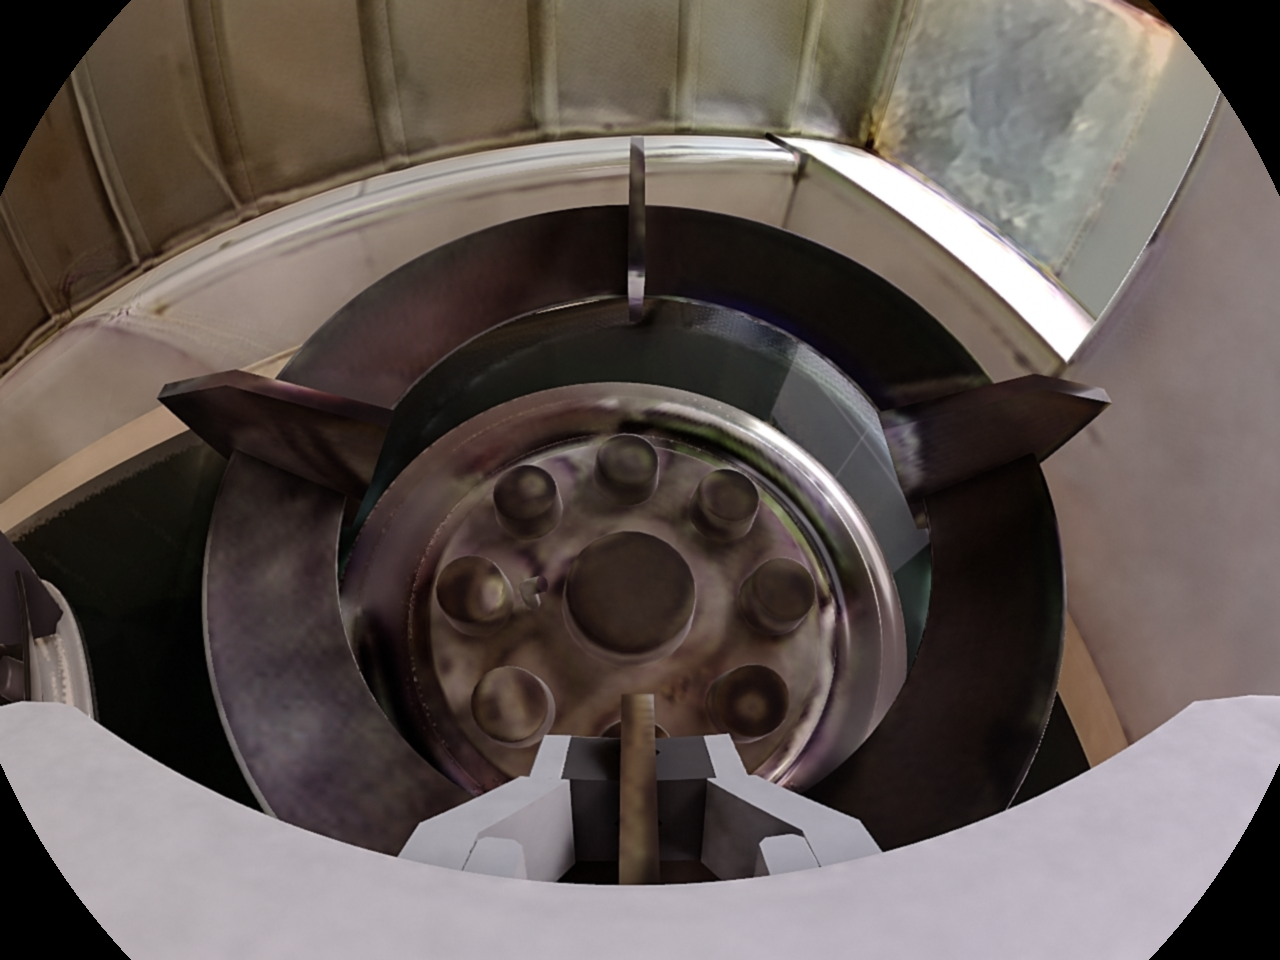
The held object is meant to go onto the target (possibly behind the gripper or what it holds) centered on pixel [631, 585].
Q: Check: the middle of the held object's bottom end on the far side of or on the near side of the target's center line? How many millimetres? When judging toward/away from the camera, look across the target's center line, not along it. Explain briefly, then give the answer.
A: Bottom at (635,527), target at (631,585)
Gap along the axis ≈ 9.1 mm
Pushed straight on, it lands at (633,540)
Its miss has a component of 44.9 px to the far side
Scale that way ≈ 2.83 px/mm
Offset = 44.9 / 2.83 = 15.9 mm
So: 15.9 mm to the far side
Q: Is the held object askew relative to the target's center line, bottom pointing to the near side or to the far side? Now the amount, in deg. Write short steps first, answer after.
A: Bottom at (635,527)
50 mm back along its center line: (636,427)
If it were straight, that would be at (651,423)
The difference has a component of 5.8 px to the near side
At about 3.37 px/mm, that's 5.8 / 3.37 = 1.7 mm
Its top leans asin(1.7 / 50) = 2° that way, so its bottom points to the far side
So: 2° to the far side
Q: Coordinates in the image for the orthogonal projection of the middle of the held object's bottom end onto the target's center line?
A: (633,574)
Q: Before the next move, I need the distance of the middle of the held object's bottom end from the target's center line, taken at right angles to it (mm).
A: 16.0
